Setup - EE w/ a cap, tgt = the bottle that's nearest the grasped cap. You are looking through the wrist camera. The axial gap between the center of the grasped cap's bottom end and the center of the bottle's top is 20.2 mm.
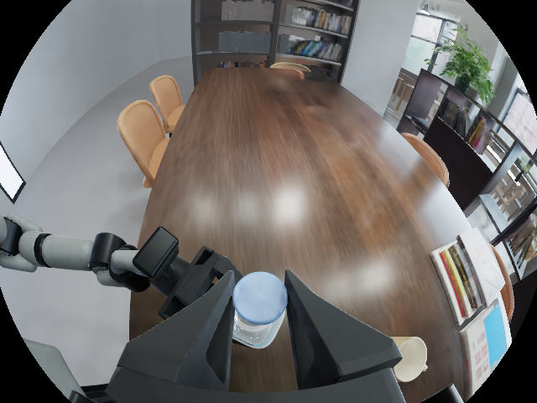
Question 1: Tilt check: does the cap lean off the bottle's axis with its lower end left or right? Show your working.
Lower end at (260, 301)
10 mm back along its center line: (260, 298)
If it were straight, that would be at (261, 298)
The difference has a component of 1.2 px left
At about 1.77 px/mm, that's 1.2 / 1.77 = 0.7 mm
Its tail end leans asin(0.7 / 10) = 4° that way, so its lower end points right
Answer: Right
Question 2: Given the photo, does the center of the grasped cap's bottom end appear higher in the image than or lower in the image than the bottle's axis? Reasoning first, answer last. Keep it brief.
Lower end at (260, 301), bottle at (253, 309)
Gap along the axis ≈ 20.2 mm
Pushed straight on, it lands at (259, 306)
Its miss has a component of 3.5 px up in the image
Scale that way ≈ 1.34 px/mm
Offset = 3.5 / 1.34 = 2.6 mm
Answer: Higher
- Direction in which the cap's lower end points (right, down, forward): [-0.02, 0.63, 0.78]
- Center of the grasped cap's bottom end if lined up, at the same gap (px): (254, 305)
